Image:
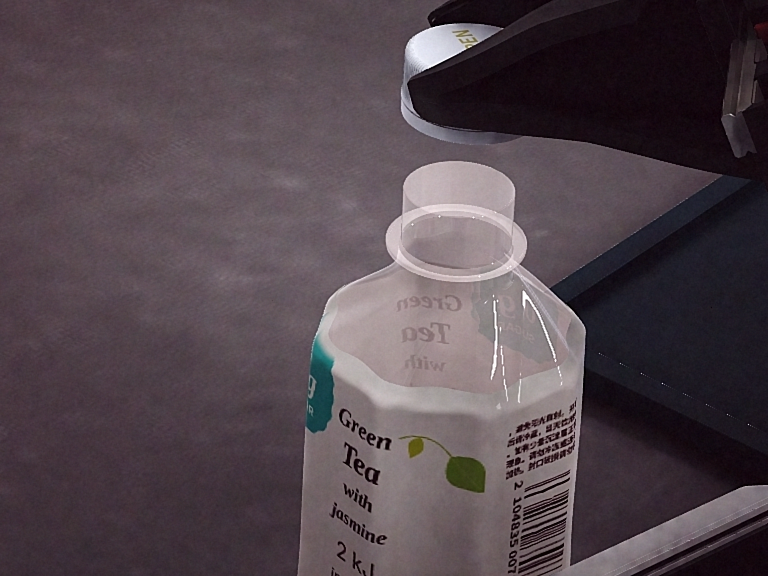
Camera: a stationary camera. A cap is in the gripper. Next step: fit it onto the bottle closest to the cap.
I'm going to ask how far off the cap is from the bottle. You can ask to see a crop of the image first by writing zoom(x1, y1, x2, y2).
zoom(360, 60, 580, 280)
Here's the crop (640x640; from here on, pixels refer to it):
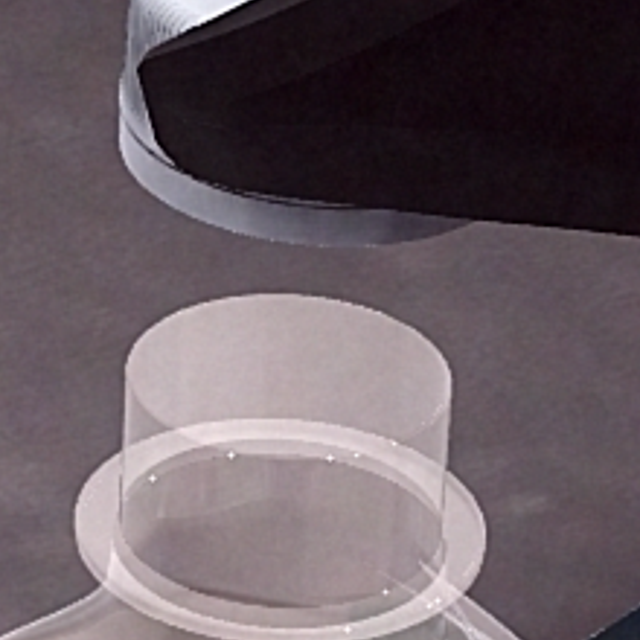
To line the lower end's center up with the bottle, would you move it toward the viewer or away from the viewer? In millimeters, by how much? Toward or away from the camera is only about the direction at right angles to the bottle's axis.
7 mm toward
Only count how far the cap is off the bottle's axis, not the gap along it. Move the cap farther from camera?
No
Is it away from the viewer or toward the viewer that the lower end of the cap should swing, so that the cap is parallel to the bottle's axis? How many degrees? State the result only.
3.0 degrees away
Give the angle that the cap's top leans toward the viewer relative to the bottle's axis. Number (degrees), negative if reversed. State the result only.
-3.0
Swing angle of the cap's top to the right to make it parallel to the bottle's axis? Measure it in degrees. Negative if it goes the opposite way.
-1.1
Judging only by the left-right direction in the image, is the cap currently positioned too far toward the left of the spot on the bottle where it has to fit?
No
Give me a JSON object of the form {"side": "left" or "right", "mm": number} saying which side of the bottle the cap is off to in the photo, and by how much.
{"side": "right", "mm": 1}
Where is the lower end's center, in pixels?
(319, 156)
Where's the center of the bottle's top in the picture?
(289, 373)
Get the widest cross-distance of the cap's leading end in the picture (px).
400
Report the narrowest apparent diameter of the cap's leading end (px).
178
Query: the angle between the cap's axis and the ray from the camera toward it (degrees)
63.6
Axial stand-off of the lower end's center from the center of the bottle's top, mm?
15 mm
